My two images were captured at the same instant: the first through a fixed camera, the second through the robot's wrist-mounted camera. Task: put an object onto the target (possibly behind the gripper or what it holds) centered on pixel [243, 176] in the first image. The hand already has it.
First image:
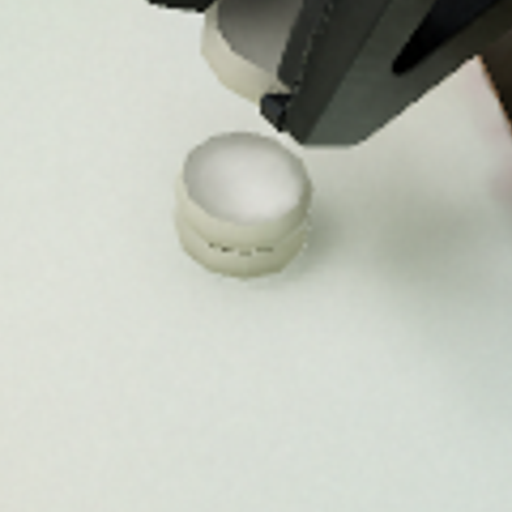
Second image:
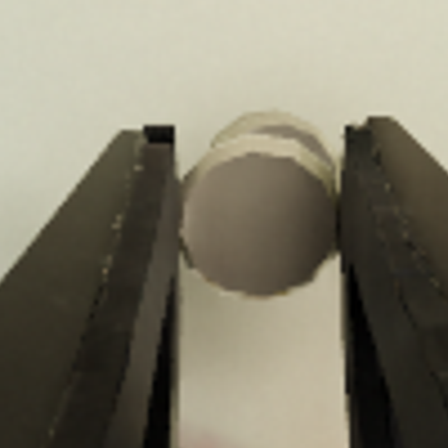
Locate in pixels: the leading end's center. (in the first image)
[276, 59]
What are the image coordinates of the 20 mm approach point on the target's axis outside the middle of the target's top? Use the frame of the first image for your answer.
[250, 48]
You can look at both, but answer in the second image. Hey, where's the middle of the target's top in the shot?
[277, 183]
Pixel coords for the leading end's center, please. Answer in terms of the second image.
[258, 213]
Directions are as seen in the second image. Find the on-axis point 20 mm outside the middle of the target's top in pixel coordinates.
[297, 207]
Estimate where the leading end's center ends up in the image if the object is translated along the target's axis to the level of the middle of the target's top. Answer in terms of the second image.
[243, 186]
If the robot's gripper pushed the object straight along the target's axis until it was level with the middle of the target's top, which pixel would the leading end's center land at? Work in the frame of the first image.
[267, 197]
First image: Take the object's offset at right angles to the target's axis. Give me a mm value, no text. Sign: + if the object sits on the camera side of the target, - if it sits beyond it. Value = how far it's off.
3
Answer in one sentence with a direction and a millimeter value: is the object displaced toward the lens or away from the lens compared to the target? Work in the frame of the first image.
It is displaced 3 mm toward the lens.
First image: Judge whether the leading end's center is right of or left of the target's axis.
Right
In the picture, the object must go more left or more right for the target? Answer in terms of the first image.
More left
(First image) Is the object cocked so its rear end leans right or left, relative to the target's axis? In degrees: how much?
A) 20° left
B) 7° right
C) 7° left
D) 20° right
B
